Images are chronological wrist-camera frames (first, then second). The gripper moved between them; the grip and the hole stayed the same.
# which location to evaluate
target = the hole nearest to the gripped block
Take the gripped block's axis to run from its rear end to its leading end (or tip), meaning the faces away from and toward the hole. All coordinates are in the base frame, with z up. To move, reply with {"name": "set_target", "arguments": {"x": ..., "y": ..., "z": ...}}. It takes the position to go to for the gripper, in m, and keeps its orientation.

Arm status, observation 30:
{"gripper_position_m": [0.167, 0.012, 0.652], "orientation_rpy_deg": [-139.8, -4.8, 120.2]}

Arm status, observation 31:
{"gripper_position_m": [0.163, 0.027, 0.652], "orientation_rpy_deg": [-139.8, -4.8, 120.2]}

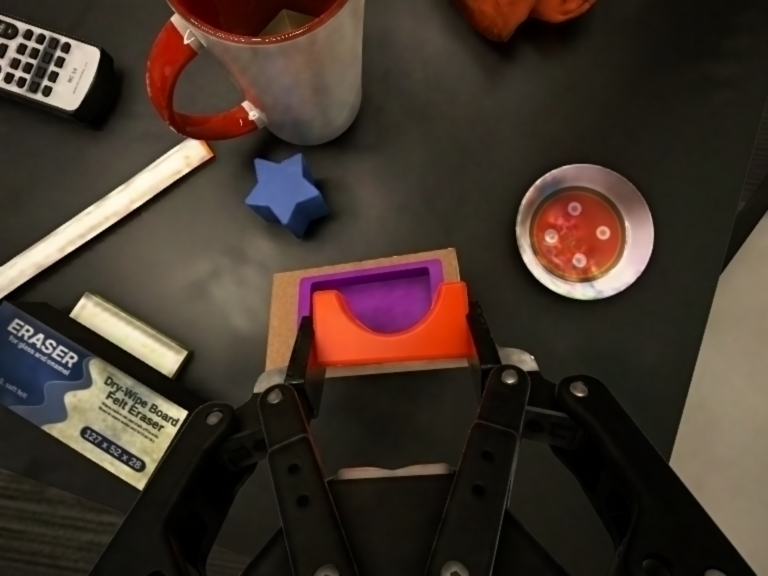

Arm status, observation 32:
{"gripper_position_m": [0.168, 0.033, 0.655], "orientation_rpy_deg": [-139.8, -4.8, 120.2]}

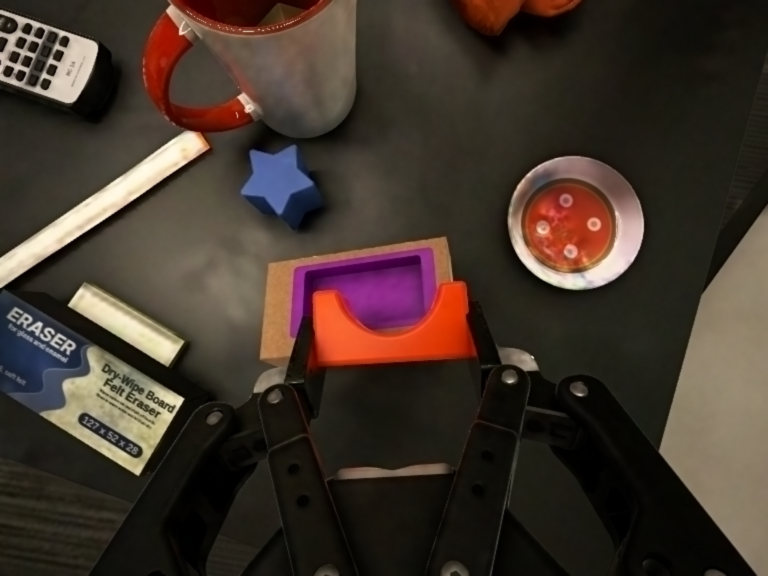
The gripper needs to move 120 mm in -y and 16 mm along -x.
{"name": "set_target", "arguments": {"x": 0.152, "y": -0.087, "z": 0.655}}
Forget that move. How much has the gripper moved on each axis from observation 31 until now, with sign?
[0.005, 0.006, 0.003]
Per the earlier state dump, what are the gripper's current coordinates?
[0.168, 0.033, 0.655]
